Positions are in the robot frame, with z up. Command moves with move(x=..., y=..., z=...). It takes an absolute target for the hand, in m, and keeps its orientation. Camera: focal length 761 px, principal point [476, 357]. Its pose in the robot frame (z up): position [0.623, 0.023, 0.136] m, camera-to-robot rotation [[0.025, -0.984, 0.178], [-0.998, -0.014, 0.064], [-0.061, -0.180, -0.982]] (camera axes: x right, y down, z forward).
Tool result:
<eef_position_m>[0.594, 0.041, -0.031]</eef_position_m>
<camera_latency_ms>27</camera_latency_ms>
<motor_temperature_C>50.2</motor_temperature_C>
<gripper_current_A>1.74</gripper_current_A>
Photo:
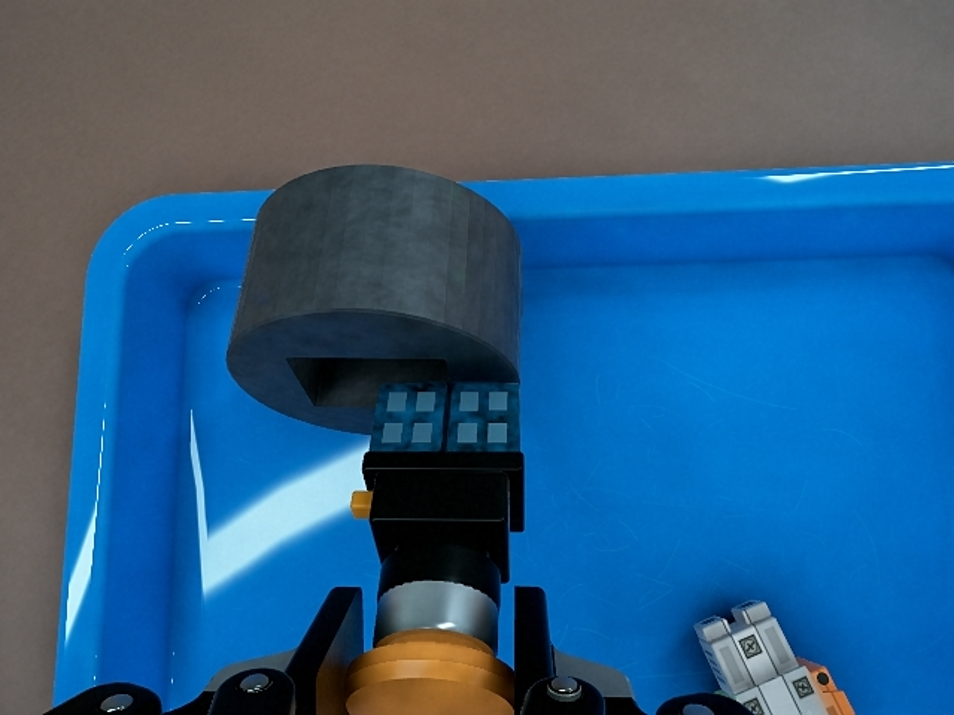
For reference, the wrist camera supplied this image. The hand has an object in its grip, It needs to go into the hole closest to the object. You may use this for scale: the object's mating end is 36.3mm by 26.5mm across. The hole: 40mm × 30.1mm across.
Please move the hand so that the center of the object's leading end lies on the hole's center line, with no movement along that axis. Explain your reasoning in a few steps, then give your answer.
Now at [0.594, 0.041, -0.031]
Move by [0.001, 0.021, 0.002]
x: 0.594 + 0.001 = 0.595
y: 0.041 + 0.021 = 0.062
z: -0.031 + 0.002 = -0.029
=> move(x=0.595, y=0.062, z=-0.029)
